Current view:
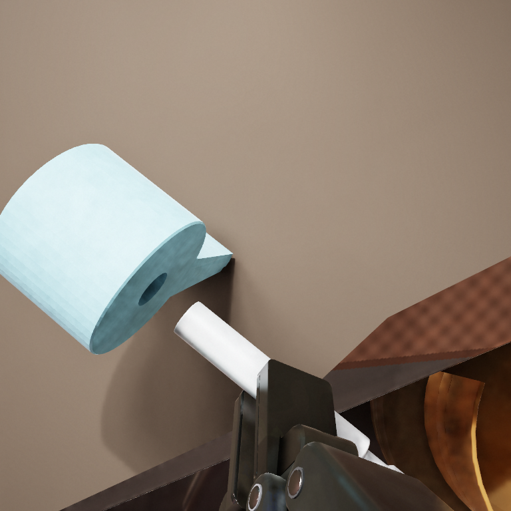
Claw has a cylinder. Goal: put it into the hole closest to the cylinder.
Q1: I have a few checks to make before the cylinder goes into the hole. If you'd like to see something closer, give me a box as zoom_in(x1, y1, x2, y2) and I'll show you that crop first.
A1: zoom_in(120, 230, 310, 420)
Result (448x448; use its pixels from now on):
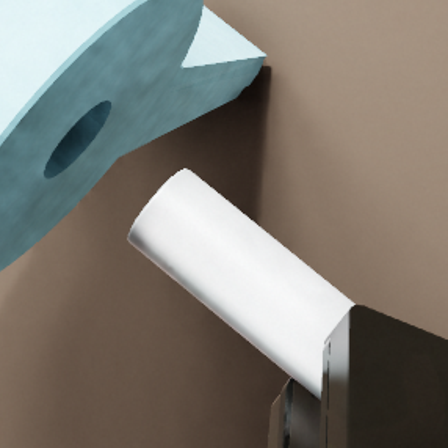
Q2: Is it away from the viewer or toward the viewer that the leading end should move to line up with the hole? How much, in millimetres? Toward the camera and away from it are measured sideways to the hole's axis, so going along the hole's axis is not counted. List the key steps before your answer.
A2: Leading end at (156, 203), hole at (78, 139)
Gap along the axis ≈ 12.8 mm
Pushed straight in, it lands at (83, 143)
Its miss has a component of 6.4 px away from the viewer
Scale that way ≈ 1.89 px/mm
Offset = 6.4 / 1.89 = 3.4 mm
Answer: 3.4 mm toward
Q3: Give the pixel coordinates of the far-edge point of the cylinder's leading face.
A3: (162, 208)
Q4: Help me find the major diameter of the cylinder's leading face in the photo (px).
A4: 93
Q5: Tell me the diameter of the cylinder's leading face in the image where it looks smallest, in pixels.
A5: 15
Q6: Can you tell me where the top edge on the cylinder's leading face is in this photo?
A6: (186, 167)
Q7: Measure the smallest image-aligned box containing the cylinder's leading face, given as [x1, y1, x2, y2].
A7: [126, 167, 186, 240]
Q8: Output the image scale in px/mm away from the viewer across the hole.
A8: 1.9
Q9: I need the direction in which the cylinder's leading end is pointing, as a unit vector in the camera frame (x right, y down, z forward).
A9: [-0.78, -0.61, 0.14]
